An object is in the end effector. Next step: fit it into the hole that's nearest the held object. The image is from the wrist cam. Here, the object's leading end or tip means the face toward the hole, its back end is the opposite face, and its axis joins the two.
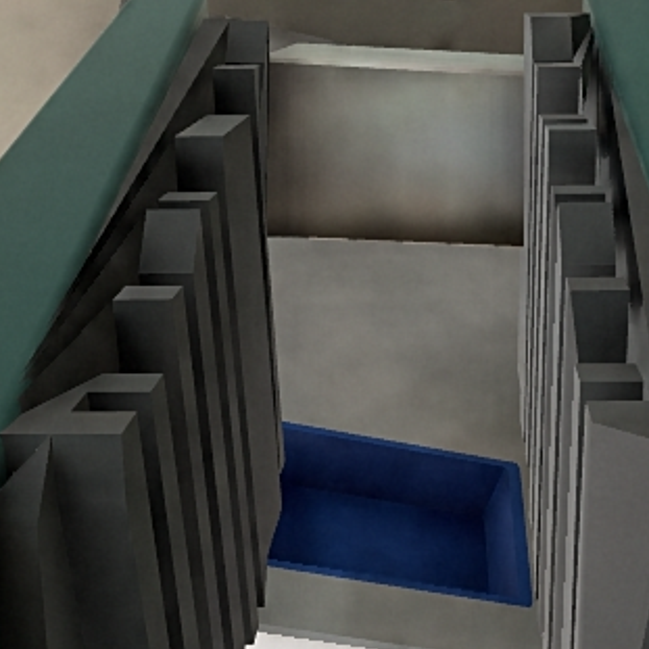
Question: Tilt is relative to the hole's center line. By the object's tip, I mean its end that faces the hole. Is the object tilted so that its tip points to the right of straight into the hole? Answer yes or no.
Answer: yes
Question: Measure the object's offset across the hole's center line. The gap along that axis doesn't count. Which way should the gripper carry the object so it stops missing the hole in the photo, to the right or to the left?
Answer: It should carry it to the right.
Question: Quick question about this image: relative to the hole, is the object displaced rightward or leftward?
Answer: It's displaced leftward.
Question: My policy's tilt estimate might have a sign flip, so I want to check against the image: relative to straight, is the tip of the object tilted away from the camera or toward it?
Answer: The tip is tilted toward the camera.
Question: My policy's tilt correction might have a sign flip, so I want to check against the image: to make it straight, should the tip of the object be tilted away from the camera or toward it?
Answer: The tip should be tilted away from the camera.
